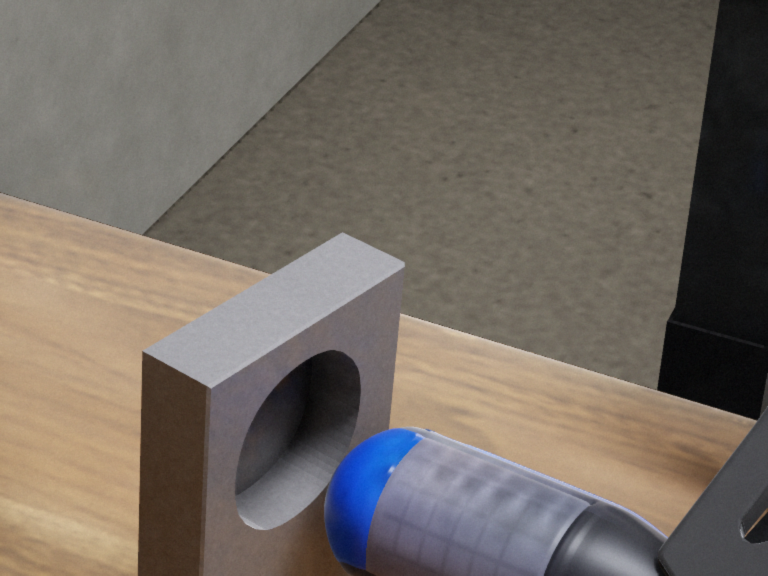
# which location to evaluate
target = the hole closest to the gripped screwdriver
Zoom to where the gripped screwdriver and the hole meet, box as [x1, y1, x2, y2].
[110, 126, 560, 576]
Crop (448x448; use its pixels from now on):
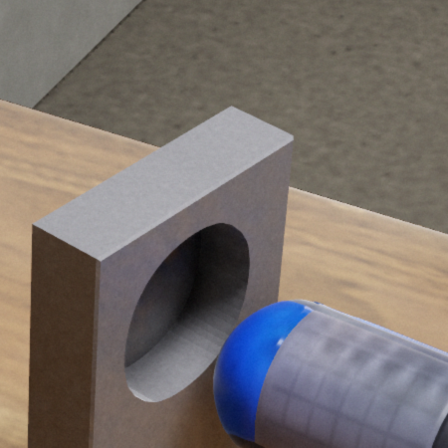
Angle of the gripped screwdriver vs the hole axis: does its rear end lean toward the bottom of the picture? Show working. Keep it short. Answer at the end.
Leading end at (229, 356)
30 mm back along its center line: (359, 410)
If it were straight, that would be at (350, 423)
The difference has a component of 15.1 px toward the top of the picture
At about 5.19 px/mm, that's 15.1 / 5.19 = 2.9 mm
Its rear end leans asin(2.9 / 30) = 6° that way, so its leading end points toward the bottom of the picture
So: no
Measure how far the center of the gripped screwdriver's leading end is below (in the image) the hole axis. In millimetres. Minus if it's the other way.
3.6
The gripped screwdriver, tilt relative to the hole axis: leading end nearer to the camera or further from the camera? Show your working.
If it were straight, the gripped screwdriver would be seen about 62° from end-on
It's seen about 65° from end-on
Its rear end leans 65 - 62 = 3° further from the camera, so its leading end points nearer to the camera
So: nearer
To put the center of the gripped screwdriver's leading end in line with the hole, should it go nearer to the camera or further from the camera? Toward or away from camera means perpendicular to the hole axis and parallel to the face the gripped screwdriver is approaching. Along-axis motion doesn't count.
nearer
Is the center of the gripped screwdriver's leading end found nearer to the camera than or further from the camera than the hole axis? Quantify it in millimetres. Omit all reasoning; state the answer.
further, 17.0 mm
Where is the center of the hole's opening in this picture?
(188, 313)
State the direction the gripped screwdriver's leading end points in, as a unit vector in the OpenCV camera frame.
[-0.84, -0.31, 0.44]
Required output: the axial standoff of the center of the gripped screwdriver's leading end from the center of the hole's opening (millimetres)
3.6 mm
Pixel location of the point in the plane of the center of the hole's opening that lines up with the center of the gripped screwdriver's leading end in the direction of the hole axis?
(216, 349)
